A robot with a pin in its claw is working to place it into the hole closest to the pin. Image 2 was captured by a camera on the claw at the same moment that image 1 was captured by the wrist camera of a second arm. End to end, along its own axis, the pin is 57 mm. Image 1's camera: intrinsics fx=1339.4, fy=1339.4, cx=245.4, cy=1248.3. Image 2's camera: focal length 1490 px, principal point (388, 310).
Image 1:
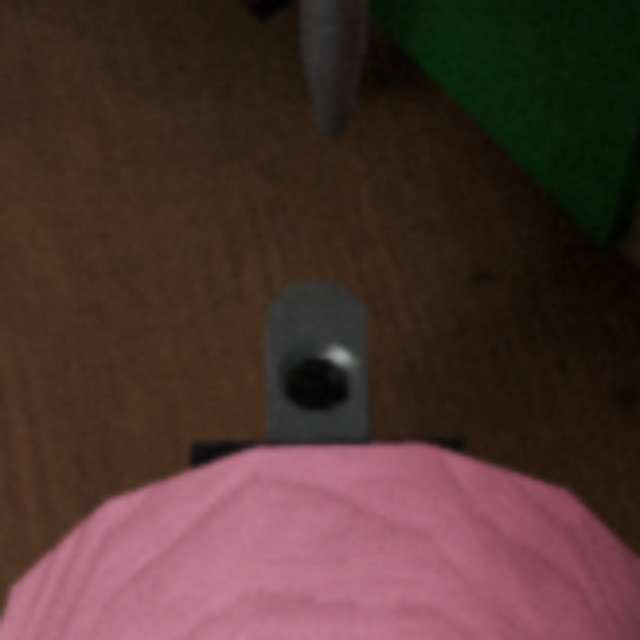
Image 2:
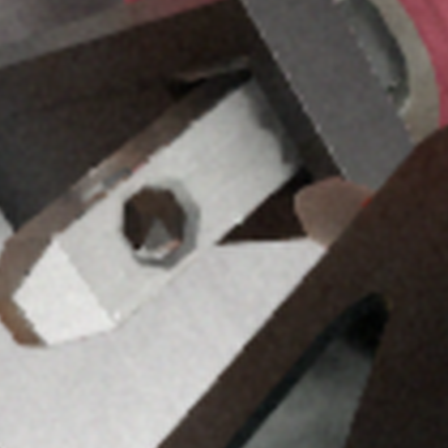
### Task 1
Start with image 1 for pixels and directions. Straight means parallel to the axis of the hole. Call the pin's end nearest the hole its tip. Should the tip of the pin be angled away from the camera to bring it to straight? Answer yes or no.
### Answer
yes
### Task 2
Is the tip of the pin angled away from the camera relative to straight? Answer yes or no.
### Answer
no
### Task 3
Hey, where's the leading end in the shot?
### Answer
(332, 134)
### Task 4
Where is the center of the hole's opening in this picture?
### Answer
(318, 377)
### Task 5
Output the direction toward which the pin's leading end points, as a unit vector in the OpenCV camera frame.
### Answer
[0.04, 0.53, 0.85]
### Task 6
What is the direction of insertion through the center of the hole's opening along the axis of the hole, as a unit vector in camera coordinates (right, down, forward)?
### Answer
[0.02, 0.24, 0.97]
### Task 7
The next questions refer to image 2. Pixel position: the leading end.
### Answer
(307, 202)
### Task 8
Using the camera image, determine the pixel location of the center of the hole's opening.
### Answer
(159, 221)
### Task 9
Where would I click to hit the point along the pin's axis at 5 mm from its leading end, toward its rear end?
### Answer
(329, 211)
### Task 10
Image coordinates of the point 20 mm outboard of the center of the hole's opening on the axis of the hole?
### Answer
(274, 210)
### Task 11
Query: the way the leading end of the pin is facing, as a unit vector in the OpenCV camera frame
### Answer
[-0.41, -0.21, 0.89]
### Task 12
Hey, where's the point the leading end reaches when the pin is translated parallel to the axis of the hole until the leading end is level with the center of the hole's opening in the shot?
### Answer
(156, 217)
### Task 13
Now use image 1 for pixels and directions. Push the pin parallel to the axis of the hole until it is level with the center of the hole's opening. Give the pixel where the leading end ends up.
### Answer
(322, 376)
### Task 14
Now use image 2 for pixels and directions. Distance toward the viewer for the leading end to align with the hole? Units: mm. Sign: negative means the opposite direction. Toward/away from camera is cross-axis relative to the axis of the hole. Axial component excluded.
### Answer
-0.3
